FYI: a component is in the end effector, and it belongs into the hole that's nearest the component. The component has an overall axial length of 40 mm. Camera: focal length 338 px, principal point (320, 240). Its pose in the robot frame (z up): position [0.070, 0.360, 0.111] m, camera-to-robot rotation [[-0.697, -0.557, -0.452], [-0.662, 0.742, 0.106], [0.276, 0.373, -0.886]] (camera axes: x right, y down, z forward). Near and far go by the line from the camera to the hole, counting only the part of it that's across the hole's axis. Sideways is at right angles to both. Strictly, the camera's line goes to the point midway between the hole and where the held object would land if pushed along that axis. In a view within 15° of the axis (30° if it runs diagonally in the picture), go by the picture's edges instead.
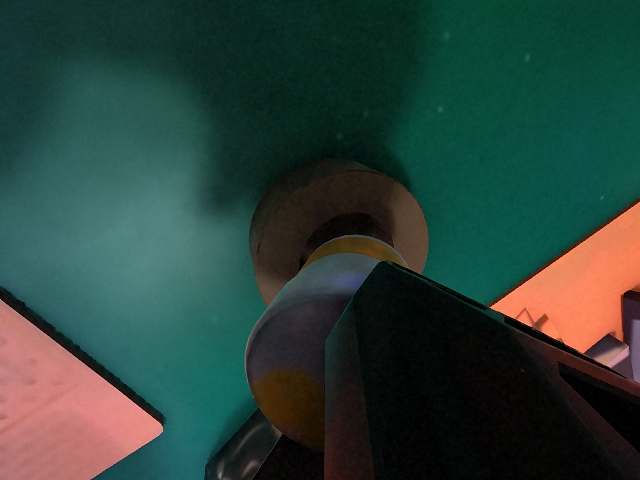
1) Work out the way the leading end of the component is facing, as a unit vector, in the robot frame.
[-0.40, -0.25, -0.88]
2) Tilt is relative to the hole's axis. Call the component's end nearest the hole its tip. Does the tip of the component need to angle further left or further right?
Further left
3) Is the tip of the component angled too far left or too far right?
Too far right
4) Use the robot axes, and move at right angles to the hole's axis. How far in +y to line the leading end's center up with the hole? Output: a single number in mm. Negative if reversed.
-2.4
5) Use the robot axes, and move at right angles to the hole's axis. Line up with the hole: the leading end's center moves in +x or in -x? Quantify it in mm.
-x, 2.1 mm
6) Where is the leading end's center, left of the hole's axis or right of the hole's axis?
Left
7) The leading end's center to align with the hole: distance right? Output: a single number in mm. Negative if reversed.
2.8
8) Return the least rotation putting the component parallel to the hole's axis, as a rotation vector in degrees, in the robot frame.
[15, -24, 0]
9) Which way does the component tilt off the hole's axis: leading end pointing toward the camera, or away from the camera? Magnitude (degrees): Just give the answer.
Away, 20.9 deg
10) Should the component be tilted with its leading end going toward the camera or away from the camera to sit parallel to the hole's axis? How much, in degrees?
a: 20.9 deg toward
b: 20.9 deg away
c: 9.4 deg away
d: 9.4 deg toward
a
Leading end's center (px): (355, 287)
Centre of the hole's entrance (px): (348, 261)
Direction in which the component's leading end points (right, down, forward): [0.20, -0.30, 0.93]
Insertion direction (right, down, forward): [-0.28, -0.37, 0.89]
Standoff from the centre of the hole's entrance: 14.8 mm
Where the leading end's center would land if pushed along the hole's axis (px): (338, 264)
